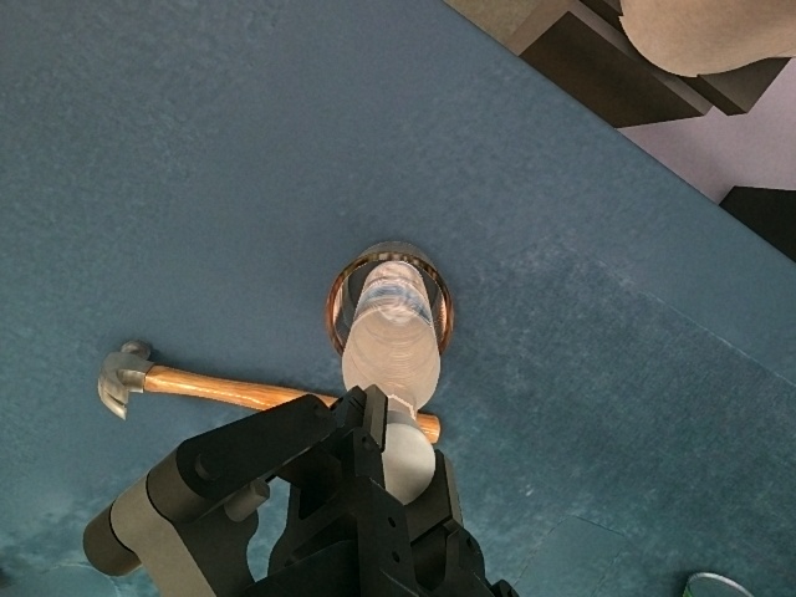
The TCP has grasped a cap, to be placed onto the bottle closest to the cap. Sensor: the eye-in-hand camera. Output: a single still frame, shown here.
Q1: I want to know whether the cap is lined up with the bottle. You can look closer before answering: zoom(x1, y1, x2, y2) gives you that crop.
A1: zoom(310, 330, 500, 520)
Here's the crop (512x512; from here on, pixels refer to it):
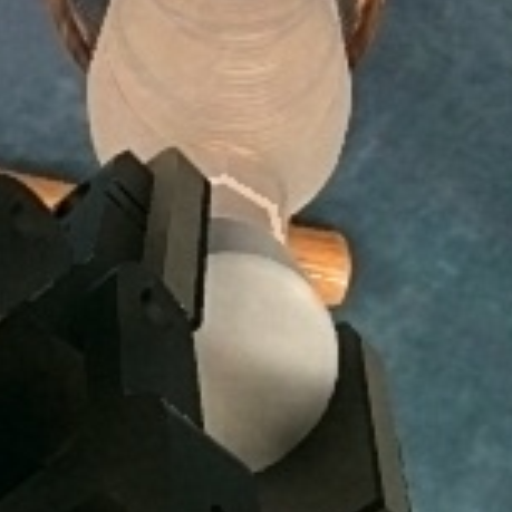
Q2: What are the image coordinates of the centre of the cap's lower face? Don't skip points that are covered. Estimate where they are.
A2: x=205, y=325
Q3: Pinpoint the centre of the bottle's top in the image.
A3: x=211, y=244
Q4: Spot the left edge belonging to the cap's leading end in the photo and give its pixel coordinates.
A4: x=93, y=327
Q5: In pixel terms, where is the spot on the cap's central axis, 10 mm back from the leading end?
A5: x=217, y=357
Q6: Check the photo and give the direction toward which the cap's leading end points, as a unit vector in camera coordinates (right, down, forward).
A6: [-0.19, -0.13, 0.97]
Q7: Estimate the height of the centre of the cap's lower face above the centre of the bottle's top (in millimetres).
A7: 34.5 mm
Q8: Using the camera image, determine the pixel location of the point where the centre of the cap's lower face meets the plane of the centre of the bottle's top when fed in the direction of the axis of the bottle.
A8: x=212, y=207
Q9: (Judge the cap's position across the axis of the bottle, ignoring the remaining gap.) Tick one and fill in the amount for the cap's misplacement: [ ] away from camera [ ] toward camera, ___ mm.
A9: Toward camera, 6.6 mm
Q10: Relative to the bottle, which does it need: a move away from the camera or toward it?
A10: away
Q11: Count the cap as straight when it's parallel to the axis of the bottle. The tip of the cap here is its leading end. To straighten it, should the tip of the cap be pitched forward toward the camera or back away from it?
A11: The tip should be pitched forward toward the camera.
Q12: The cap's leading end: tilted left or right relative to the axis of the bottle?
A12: left
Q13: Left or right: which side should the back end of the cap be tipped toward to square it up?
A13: Left
